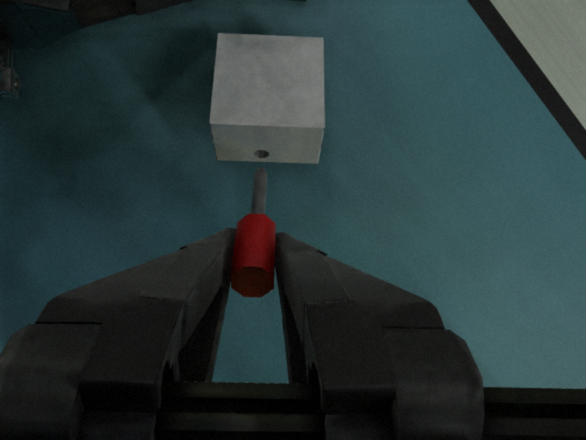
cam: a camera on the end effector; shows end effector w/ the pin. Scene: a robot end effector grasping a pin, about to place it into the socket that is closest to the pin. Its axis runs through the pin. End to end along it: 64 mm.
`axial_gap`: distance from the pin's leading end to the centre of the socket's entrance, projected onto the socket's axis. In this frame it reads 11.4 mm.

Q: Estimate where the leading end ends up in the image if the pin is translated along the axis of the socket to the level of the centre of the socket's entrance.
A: (262, 145)
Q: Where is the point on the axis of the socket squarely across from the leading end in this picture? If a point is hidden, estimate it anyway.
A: (260, 177)
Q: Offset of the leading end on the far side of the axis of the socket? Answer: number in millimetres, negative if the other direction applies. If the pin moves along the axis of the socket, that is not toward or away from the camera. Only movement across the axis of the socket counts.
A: -6.9
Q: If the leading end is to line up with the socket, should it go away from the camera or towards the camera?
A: away
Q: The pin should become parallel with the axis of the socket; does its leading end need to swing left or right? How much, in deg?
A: 1° left
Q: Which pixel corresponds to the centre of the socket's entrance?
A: (261, 154)
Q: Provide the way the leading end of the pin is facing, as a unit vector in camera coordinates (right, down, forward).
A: [-0.01, -0.61, 0.79]
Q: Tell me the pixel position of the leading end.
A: (261, 169)
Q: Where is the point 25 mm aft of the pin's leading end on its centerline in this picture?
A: (258, 206)
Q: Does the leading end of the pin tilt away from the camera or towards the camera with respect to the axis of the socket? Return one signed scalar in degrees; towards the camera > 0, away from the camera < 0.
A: -29
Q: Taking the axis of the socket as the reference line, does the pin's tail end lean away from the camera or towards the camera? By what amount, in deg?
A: 29° towards
